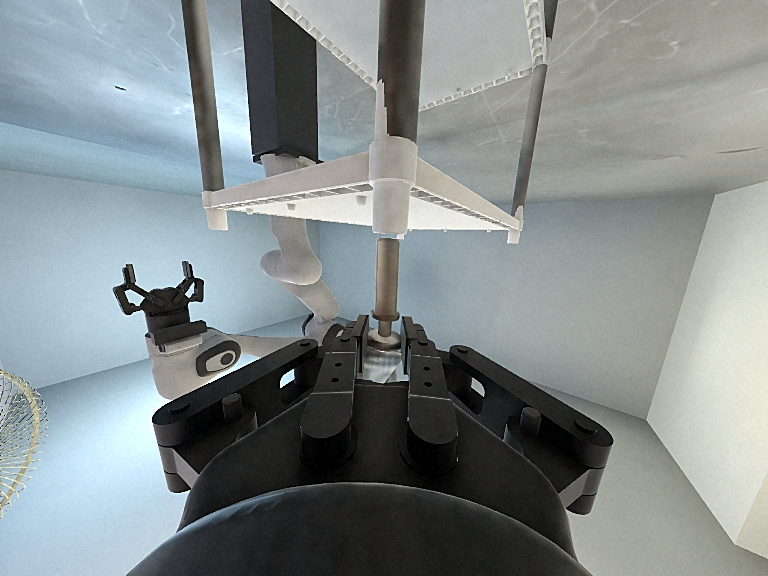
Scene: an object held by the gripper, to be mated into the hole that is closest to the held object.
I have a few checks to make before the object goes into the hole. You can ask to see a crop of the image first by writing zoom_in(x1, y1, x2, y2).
zoom_in(340, 210, 450, 320)
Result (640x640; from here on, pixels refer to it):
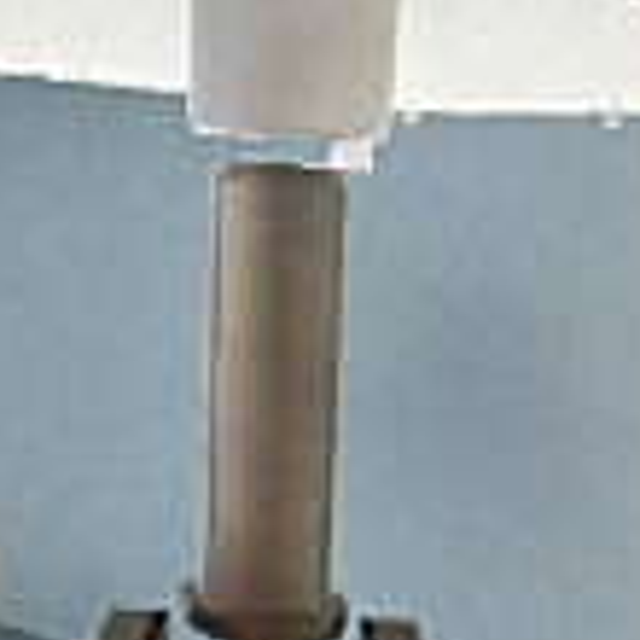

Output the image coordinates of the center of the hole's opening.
(288, 136)

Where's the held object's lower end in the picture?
(281, 159)

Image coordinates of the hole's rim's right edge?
(366, 139)

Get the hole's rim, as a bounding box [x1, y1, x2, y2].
[213, 132, 364, 139]

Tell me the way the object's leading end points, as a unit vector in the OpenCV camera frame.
[0.07, -0.95, -0.31]

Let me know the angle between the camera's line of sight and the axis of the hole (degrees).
88.4 deg

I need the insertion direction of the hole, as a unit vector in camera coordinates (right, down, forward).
[0.04, -0.98, -0.21]

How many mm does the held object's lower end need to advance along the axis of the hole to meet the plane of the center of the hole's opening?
2.2 mm

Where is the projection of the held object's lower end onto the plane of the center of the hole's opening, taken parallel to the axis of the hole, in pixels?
(282, 136)

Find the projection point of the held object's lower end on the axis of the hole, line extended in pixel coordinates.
(287, 159)

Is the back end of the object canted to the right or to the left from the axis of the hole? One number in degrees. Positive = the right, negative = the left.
-1.6

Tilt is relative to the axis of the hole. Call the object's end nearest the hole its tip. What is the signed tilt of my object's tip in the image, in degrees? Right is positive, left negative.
1.6°

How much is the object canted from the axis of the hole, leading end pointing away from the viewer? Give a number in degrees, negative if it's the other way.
-6.1

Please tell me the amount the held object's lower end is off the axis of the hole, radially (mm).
0.7 mm
